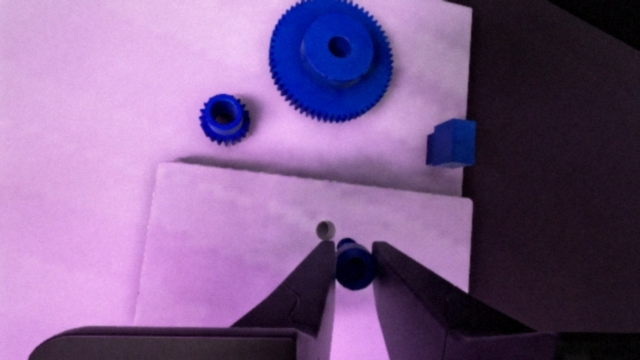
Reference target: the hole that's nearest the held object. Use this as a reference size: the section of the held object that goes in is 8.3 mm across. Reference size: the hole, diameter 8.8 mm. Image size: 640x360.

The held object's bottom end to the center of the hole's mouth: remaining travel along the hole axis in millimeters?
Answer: Can't tell exactly from nearly end-on: roughly 17 to 34 mm. A look from the side would settle it.
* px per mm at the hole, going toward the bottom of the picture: 2.2
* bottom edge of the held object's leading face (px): (347, 259)
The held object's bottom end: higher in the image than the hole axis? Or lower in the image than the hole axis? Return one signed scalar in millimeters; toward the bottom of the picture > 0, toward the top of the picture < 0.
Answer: 5.1
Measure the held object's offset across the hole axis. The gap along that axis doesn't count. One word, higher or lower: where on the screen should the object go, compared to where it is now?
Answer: higher
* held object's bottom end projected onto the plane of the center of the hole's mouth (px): (329, 241)
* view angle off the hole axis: 14°
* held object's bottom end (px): (347, 248)
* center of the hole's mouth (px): (326, 230)
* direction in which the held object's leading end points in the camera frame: [0.00, -0.01, 1.00]
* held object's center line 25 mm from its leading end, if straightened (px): (370, 257)
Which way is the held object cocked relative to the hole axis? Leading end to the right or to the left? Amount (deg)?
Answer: right, 12°
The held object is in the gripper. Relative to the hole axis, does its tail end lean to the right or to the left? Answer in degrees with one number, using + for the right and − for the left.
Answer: -12
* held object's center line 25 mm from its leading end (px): (353, 265)
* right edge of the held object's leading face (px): (358, 248)
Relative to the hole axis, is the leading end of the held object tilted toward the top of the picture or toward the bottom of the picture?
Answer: up
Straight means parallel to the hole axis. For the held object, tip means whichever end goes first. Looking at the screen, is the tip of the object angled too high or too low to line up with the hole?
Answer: Too high
